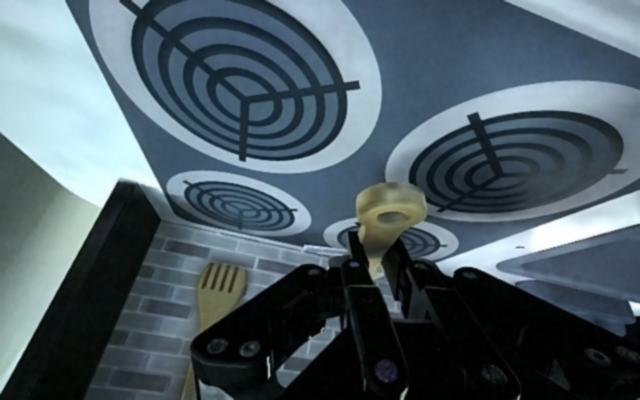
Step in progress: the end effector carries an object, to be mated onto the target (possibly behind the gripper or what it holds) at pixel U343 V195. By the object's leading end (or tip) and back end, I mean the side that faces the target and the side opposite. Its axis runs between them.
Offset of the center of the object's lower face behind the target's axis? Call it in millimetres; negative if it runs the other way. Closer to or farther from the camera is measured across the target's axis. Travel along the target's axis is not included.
10.6
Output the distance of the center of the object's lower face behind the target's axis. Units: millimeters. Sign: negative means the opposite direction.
10.6
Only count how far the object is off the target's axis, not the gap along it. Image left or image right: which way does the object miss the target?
Image right
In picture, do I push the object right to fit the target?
No
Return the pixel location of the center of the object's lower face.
(370, 246)
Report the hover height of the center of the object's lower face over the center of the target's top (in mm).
29.9
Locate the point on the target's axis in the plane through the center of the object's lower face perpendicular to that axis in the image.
(338, 237)
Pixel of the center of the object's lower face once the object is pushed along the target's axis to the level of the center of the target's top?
(372, 205)
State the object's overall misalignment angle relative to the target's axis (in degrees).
7
